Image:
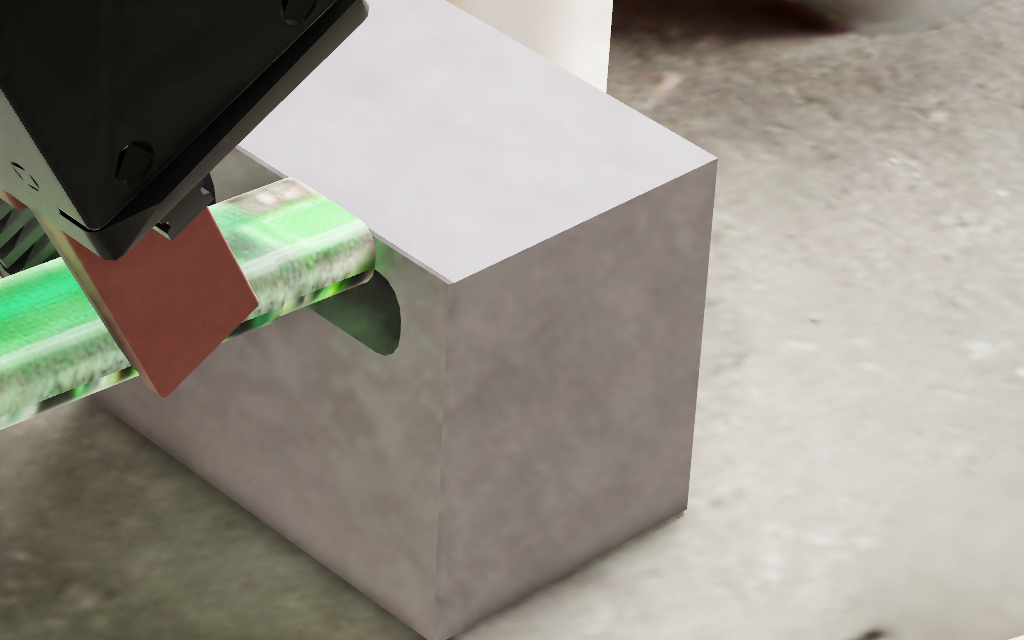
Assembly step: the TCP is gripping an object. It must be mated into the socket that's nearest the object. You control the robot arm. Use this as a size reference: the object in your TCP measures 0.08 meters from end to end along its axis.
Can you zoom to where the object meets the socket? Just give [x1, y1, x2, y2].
[0, 0, 630, 630]
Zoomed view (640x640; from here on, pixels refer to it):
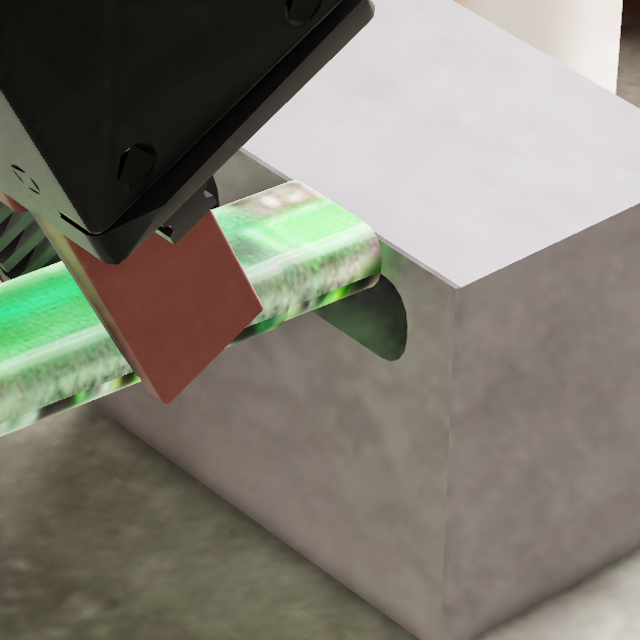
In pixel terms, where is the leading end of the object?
(331, 233)
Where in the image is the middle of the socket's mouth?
(346, 293)
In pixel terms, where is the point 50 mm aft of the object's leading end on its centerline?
(53, 338)
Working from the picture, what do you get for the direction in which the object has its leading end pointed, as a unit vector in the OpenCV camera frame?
[0.73, -0.30, 0.62]
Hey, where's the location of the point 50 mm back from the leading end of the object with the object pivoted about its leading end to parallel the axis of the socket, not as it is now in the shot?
(53, 358)
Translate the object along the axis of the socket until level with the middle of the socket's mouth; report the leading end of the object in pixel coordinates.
(338, 230)
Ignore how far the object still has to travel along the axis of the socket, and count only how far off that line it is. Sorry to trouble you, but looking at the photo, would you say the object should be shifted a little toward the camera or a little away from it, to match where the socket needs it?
away
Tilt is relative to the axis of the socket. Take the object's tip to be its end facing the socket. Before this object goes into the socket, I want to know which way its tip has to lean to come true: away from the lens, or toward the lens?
Toward the lens
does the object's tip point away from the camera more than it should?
yes
